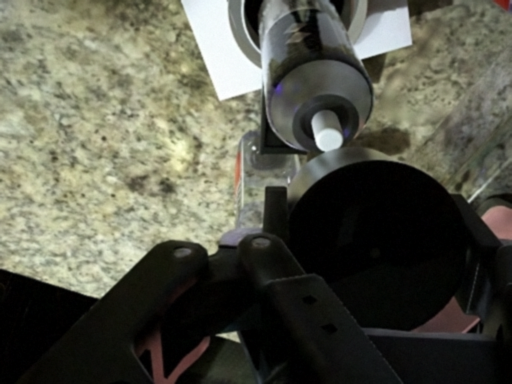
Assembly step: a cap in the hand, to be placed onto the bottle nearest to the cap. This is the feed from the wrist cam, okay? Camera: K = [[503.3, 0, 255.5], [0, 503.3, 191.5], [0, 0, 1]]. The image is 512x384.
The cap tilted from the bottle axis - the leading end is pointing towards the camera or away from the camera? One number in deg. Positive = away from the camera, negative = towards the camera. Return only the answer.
27
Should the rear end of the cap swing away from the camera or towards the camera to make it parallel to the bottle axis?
away
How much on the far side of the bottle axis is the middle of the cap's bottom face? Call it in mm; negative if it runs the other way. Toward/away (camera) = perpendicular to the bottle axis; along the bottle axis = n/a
7.9
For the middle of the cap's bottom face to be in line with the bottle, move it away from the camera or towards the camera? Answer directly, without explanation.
towards
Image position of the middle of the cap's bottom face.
(351, 216)
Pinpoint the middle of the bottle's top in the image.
(330, 141)
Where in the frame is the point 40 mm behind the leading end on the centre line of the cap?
(370, 246)
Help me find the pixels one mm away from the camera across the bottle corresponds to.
2.0
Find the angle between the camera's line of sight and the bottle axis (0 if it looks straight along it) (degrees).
33°
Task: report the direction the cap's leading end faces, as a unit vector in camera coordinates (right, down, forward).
[0.04, -0.17, 0.99]
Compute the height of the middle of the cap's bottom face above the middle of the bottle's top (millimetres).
40.9 mm
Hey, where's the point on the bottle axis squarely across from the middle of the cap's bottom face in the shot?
(346, 200)
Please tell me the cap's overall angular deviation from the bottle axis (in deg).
28°
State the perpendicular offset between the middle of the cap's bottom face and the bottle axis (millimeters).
7.9 mm
